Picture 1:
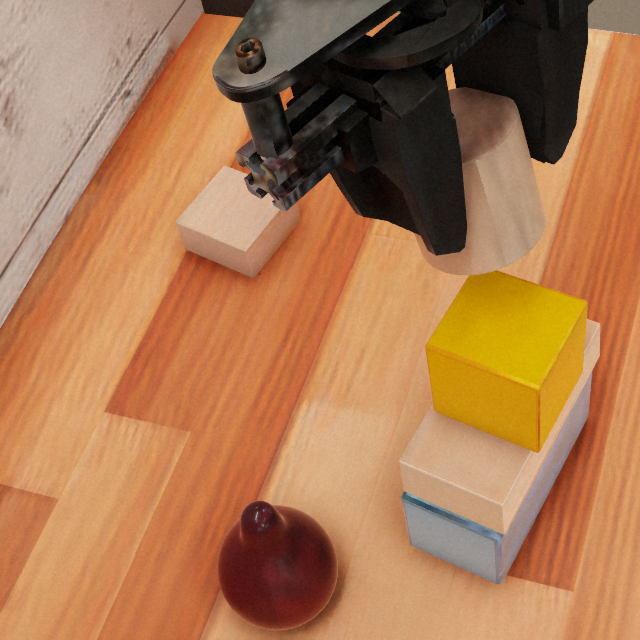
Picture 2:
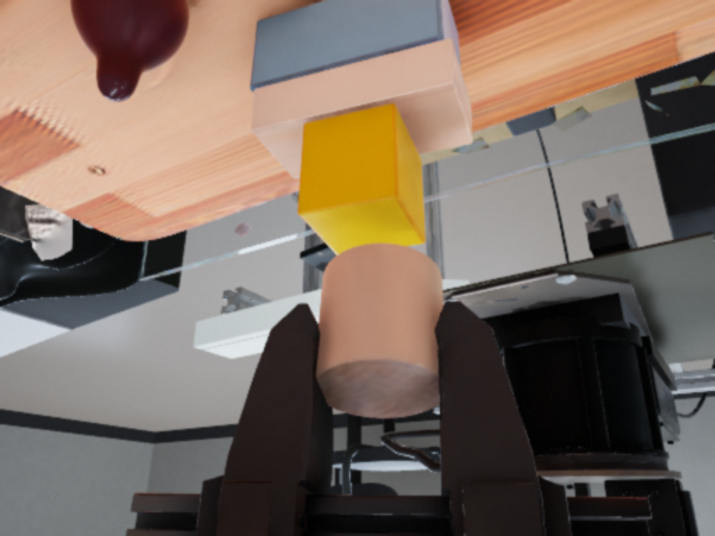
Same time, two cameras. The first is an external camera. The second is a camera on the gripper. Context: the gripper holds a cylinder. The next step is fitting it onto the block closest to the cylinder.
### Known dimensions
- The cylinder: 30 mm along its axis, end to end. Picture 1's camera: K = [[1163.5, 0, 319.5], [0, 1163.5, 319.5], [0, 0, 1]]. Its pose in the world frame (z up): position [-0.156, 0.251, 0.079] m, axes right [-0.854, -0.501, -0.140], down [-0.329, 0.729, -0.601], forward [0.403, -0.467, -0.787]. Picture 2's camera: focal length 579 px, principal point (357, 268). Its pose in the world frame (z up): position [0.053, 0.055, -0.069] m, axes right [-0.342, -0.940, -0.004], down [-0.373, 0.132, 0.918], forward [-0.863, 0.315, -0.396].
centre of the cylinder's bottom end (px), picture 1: (482, 232)
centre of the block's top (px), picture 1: (506, 322)
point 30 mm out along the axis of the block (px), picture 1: (504, 239)
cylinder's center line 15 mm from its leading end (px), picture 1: (466, 181)
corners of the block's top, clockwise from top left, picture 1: (476, 260), (589, 299), (540, 390), (422, 346)
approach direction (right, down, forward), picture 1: [0.14, 0.60, 0.79]
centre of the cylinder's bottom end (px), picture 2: (382, 279)
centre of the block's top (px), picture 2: (364, 230)
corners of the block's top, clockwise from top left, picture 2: (295, 214), (398, 196), (426, 244), (337, 257)
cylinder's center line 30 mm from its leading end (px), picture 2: (379, 391)
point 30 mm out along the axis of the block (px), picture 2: (364, 333)
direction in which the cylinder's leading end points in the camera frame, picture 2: [0.04, -0.79, 0.61]
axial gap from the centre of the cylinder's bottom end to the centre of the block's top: 20 mm
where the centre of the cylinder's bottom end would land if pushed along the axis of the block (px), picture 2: (381, 210)
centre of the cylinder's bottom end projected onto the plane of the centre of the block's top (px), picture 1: (484, 286)

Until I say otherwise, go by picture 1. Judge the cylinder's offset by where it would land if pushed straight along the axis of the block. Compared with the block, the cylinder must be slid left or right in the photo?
Right

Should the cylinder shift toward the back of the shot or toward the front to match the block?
Toward the front

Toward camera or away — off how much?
11 mm away from the camera.

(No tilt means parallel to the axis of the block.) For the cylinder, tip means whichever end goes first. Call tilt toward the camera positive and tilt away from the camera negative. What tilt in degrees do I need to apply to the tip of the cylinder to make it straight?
-9°

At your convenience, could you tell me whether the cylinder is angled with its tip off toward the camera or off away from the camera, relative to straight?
Toward

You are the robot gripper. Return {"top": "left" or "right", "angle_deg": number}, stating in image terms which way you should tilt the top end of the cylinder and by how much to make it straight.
{"top": "right", "angle_deg": 11}
